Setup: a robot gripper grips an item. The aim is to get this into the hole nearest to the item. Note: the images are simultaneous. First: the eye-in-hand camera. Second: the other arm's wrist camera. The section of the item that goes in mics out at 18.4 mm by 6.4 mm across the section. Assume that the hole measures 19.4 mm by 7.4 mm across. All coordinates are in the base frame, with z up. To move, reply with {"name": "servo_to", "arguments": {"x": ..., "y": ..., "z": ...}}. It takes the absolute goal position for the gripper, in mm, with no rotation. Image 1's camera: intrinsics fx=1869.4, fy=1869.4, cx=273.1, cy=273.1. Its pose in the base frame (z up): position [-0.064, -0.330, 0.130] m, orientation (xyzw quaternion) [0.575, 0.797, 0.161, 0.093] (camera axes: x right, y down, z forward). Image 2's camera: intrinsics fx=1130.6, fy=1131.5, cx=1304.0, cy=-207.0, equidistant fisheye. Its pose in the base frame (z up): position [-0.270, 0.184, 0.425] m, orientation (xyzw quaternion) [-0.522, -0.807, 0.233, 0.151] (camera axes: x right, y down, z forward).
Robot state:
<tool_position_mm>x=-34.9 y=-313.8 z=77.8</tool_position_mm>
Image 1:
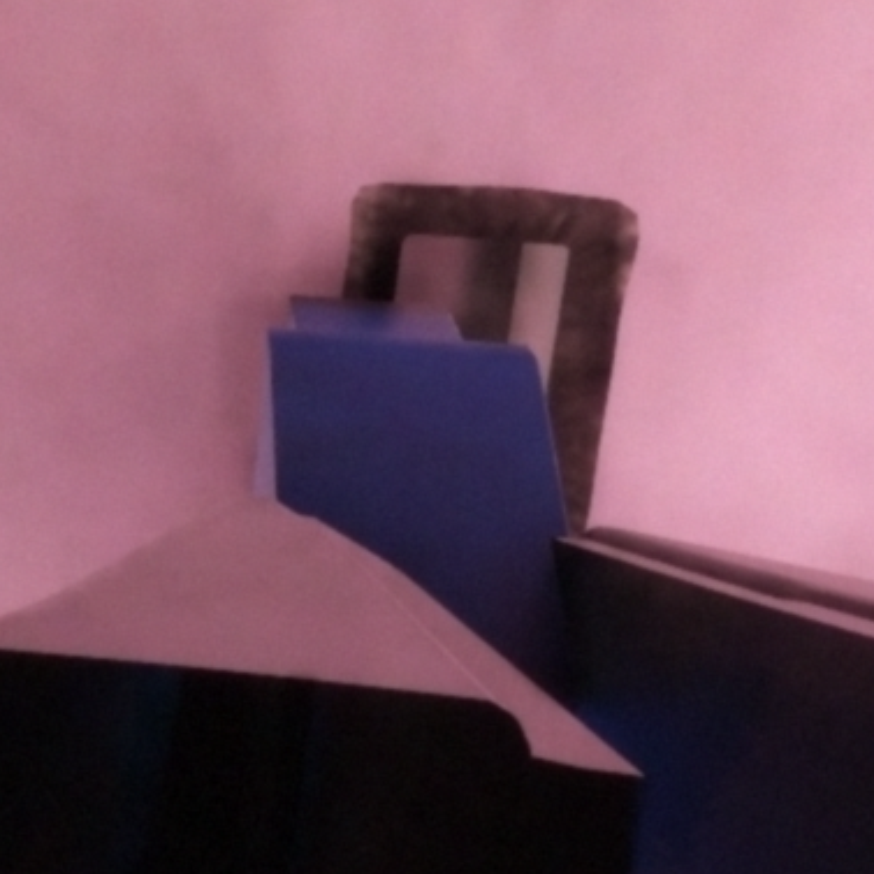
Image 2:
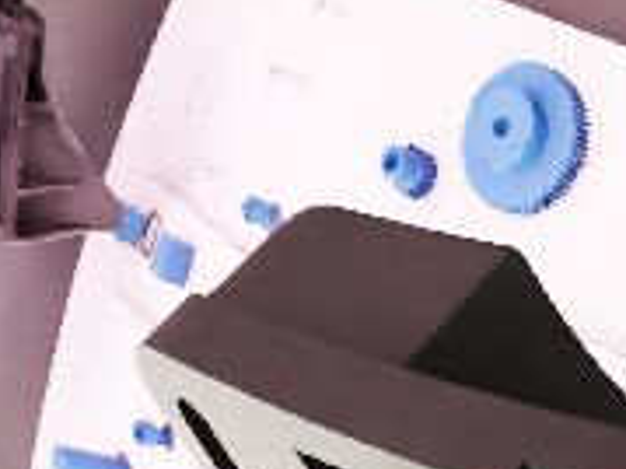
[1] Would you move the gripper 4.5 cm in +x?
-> {"name": "servo_to", "arguments": {"x": 10.1, "y": -313.8, "z": 77.8}}
